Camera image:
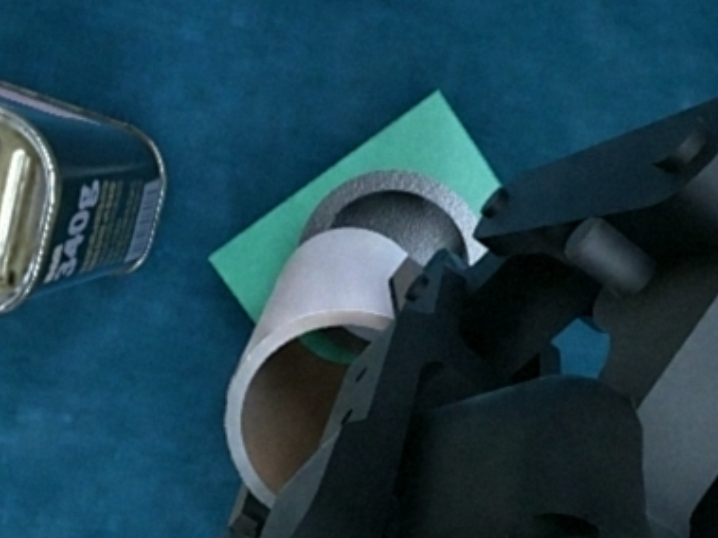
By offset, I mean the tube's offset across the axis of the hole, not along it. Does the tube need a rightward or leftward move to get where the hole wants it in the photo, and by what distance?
Rightward, 13 mm

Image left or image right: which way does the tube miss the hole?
Image left

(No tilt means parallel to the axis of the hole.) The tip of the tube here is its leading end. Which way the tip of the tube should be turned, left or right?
It should be turned to the right.

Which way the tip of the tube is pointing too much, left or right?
It points too much to the left.

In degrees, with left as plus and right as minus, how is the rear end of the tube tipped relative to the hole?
-3°

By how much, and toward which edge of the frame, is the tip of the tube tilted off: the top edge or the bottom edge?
4° toward the top edge

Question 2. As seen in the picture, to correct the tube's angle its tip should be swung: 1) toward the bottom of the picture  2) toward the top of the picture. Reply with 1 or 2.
1

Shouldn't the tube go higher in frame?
Yes
